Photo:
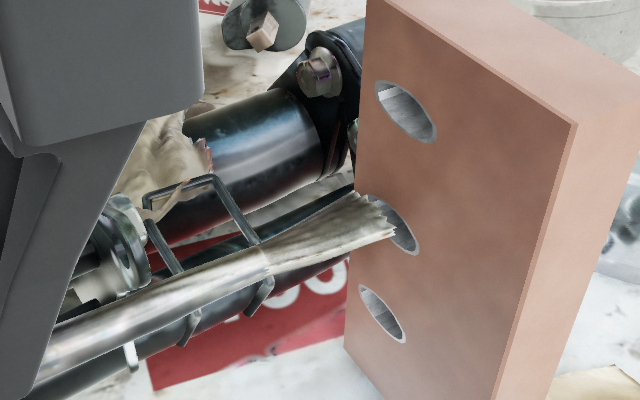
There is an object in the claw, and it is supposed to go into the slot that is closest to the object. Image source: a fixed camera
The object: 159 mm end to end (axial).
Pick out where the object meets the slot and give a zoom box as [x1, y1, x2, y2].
[100, 20, 480, 400]
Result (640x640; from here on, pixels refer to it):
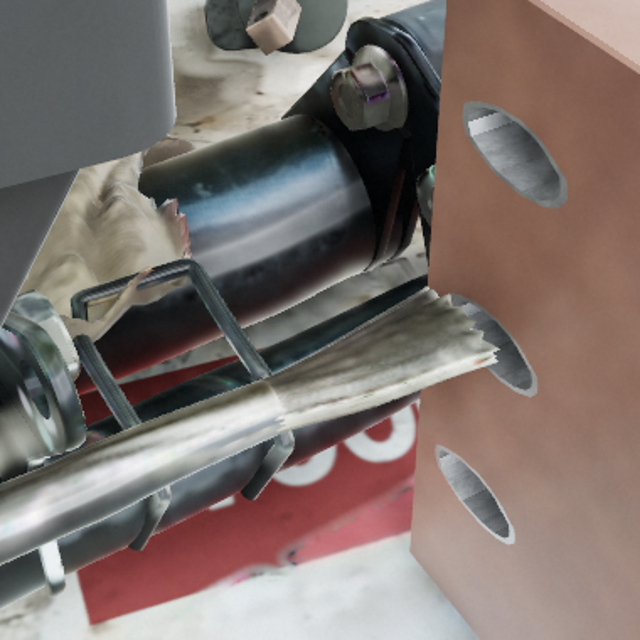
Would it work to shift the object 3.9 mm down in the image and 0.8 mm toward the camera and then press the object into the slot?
Yes. It's already straight, so go ahead.
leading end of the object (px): [465, 322]
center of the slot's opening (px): [490, 342]
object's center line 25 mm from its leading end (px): [308, 387]
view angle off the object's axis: 62°
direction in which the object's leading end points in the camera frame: [0.85, -0.33, 0.41]
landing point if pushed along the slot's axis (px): [476, 317]
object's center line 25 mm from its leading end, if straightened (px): [309, 387]
